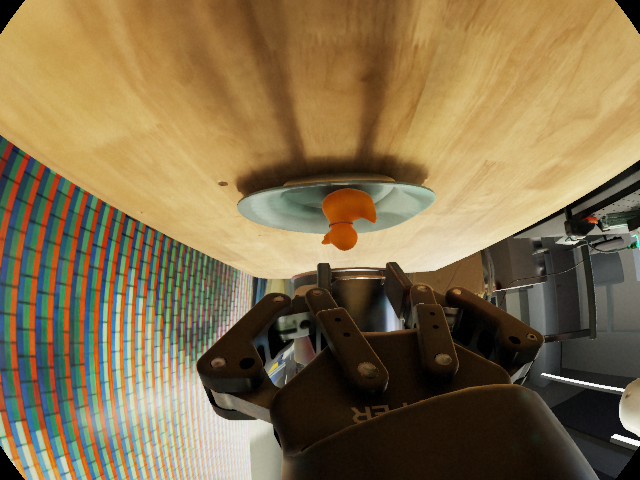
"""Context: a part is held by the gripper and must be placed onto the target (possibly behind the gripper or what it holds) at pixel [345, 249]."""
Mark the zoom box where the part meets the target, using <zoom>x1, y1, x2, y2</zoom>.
<zoom>270, 180, 440, 350</zoom>
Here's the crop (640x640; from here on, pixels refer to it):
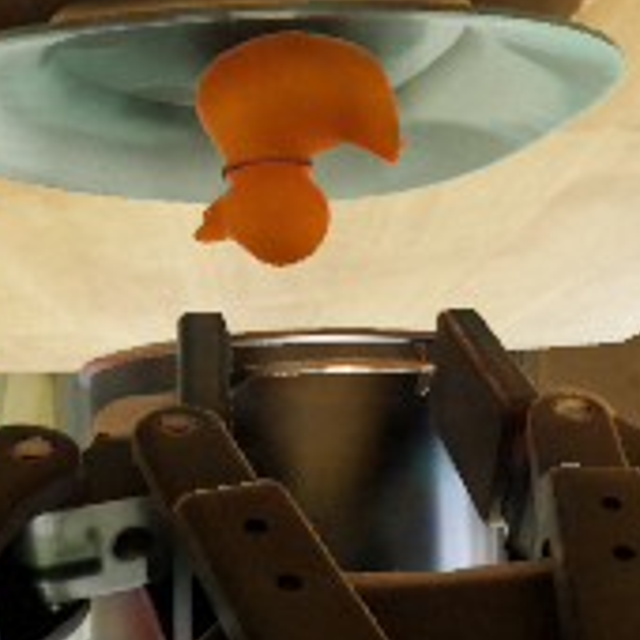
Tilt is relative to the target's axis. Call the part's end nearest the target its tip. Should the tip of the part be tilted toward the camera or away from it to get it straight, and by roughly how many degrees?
Toward the camera, 3.0°
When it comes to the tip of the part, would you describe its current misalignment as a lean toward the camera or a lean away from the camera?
Away
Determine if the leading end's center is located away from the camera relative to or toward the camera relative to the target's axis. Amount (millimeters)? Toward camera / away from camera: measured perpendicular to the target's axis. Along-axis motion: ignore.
Can't tell exactly from this view: probably between 5 mm toward and 11 mm away. I'd look again from closer, or from another side.
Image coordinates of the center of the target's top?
[282, 260]
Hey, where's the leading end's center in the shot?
[291, 370]
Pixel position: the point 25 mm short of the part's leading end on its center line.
[295, 481]
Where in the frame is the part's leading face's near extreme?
[289, 325]
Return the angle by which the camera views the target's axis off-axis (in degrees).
77.0 deg
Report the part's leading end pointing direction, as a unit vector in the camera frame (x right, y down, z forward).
[-0.02, -0.95, 0.31]
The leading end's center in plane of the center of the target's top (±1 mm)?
No
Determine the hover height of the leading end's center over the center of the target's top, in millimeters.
26 mm
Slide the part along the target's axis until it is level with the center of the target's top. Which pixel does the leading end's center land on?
[285, 259]
